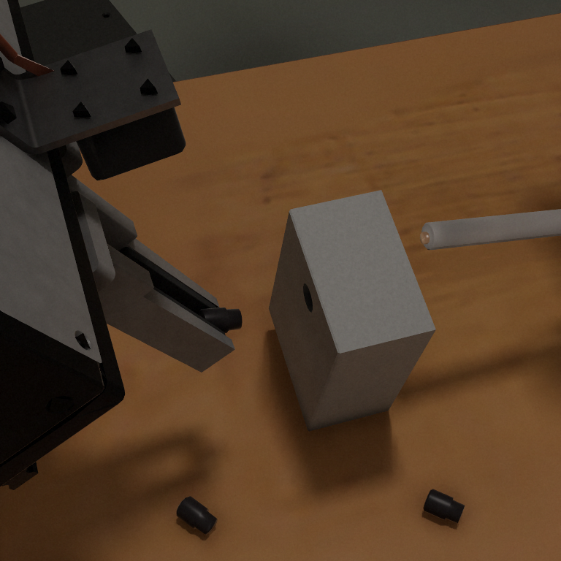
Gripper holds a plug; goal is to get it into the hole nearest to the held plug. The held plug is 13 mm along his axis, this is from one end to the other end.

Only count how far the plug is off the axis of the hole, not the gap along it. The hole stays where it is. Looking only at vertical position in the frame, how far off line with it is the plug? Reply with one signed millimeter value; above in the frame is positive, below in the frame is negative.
-1.5 mm
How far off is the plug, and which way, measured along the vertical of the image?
1.5 mm toward the bottom
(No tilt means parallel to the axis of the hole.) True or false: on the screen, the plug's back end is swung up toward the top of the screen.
True
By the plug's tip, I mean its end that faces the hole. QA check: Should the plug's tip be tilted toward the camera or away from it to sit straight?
The tip should be tilted 10° toward the camera.
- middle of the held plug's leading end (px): (238, 318)
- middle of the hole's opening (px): (307, 297)
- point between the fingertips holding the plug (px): (207, 333)
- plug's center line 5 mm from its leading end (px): (223, 320)
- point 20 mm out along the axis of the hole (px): (247, 311)
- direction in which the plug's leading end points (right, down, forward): [0.93, -0.07, 0.37]
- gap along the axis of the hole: 23.0 mm
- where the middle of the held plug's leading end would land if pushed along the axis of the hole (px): (308, 302)
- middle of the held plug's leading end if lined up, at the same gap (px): (238, 314)
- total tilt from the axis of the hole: 13 degrees
